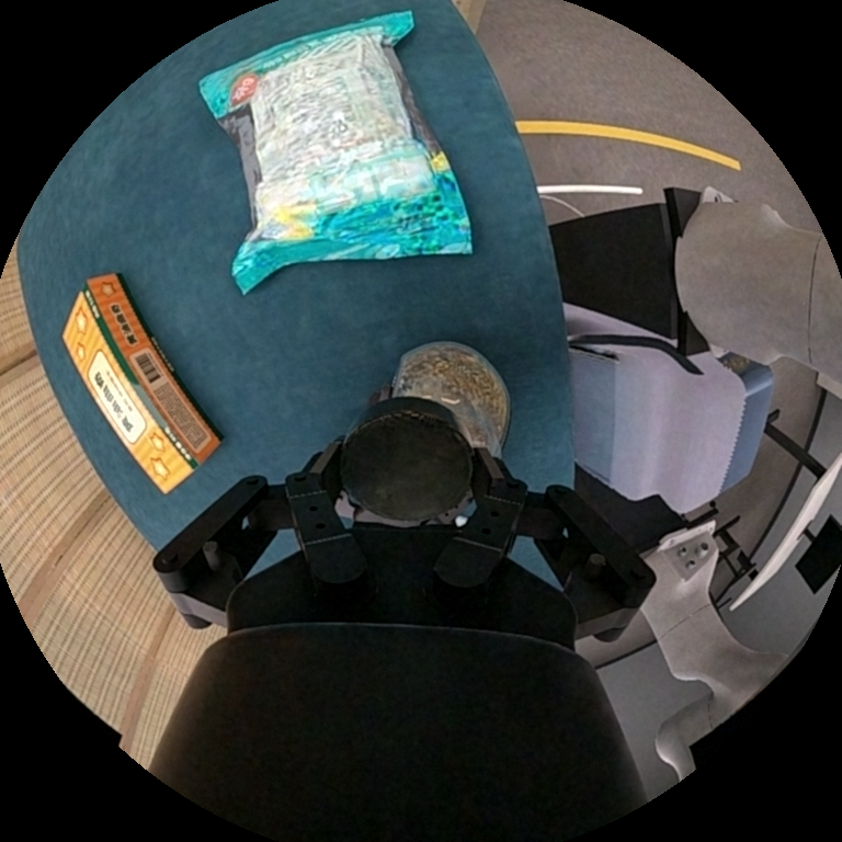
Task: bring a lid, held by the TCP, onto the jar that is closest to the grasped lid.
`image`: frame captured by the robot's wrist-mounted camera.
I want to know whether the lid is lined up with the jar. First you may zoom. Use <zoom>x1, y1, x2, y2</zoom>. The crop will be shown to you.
<zoom>240, 350, 570, 680</zoom>
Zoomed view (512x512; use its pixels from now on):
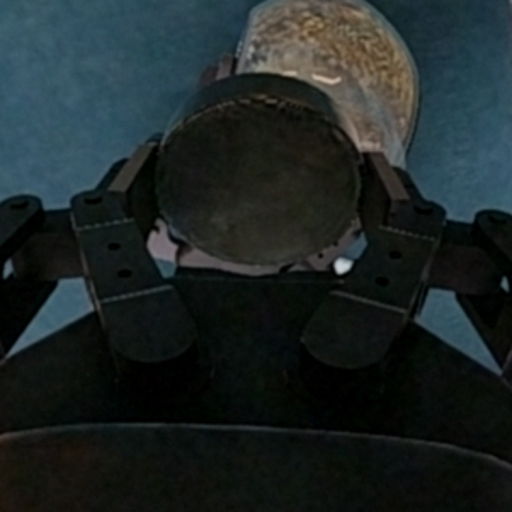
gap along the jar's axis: 0.48 cm
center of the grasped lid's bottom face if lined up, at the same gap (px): (322, 184)
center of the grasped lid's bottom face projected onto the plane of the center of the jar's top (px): (261, 154)
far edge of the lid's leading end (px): (269, 234)
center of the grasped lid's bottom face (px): (261, 161)
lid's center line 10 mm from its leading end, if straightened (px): (260, 179)
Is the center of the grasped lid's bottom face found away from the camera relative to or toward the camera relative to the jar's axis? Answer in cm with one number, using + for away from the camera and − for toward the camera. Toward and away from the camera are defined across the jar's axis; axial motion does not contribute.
-1.10
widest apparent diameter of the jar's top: 171 px
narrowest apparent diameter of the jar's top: 138 px
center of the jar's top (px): (321, 176)
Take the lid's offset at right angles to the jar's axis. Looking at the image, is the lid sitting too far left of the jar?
Yes
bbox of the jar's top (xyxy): [235, 99, 405, 238]
